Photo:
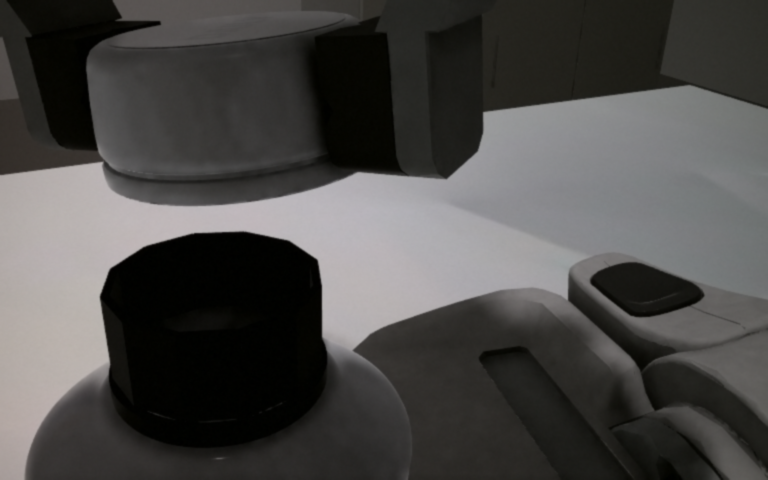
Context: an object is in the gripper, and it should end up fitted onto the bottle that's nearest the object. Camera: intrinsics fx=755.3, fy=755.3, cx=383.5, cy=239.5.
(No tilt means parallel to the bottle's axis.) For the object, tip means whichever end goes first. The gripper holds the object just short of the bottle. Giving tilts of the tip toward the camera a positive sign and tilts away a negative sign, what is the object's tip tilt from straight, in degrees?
+4.6°
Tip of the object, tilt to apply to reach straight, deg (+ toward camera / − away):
-4.6°
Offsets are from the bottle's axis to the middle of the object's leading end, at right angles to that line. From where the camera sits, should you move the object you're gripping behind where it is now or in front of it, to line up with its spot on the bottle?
Behind
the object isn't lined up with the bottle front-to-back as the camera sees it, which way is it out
forward, toward the camera
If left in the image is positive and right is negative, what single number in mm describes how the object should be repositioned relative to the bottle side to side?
+6.3 mm
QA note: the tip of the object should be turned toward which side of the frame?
Left
